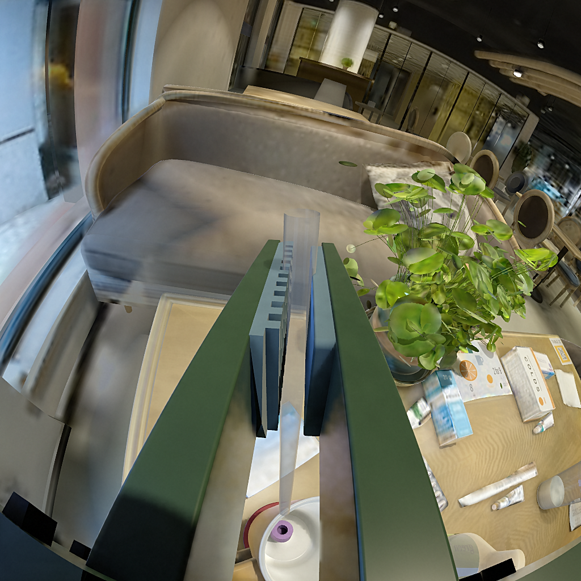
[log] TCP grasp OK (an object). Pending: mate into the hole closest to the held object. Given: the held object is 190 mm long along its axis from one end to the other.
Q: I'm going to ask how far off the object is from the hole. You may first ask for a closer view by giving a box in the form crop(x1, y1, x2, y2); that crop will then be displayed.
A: crop(230, 470, 330, 570)
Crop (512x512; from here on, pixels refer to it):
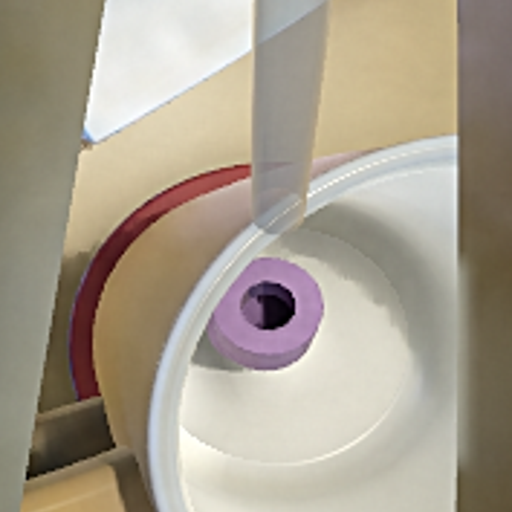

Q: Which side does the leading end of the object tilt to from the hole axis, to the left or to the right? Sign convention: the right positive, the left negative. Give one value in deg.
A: 0

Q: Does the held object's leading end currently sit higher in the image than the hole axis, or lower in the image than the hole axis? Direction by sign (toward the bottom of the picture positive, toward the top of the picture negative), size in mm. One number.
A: -3.7

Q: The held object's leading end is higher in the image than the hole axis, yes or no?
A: Yes

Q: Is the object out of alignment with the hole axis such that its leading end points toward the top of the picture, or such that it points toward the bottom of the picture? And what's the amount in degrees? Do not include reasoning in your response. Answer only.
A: 4° down
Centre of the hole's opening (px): [268, 305]
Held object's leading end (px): [278, 211]
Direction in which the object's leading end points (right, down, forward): [-0.03, 0.86, 0.51]
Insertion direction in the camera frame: [-0.04, 0.83, 0.56]

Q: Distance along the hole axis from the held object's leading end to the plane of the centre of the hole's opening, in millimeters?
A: Can't tell exactly when looking along the axis: about 69 to 99 mm. A side view would help.
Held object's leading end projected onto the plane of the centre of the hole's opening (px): [269, 287]
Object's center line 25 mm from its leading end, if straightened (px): [282, 173]
